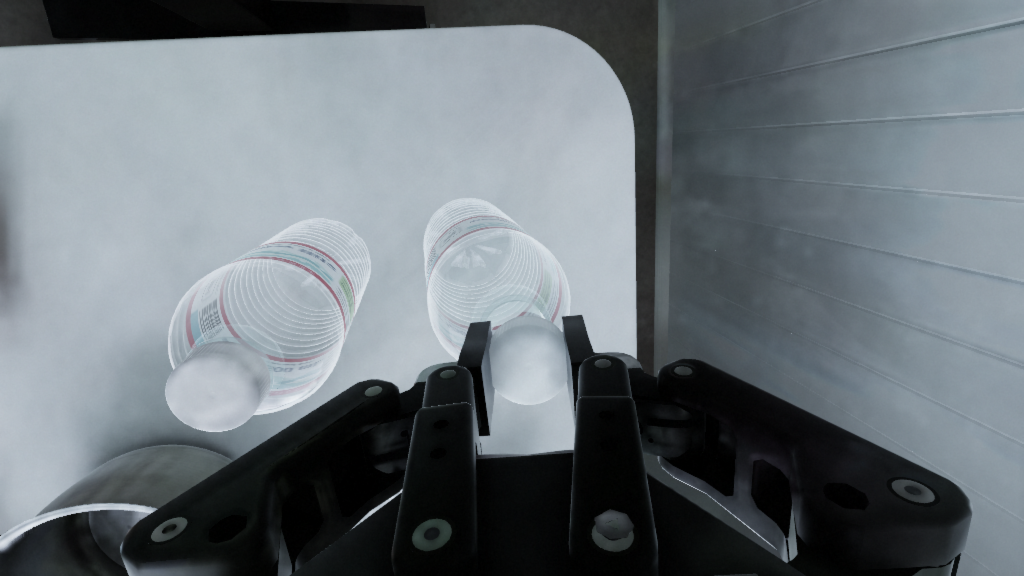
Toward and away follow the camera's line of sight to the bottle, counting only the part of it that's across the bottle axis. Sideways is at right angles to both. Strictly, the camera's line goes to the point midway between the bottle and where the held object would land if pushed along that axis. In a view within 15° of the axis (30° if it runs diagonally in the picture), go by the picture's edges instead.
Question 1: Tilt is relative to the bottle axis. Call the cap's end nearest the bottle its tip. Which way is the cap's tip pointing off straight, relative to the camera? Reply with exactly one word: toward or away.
away

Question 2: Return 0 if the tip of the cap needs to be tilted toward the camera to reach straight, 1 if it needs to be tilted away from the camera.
0

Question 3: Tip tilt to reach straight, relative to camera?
11° toward the camera.

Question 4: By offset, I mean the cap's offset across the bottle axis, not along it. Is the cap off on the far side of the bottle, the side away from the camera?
Yes

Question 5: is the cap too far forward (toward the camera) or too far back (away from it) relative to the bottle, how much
too far back, 2.4 mm

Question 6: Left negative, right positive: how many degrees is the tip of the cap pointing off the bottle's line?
9°
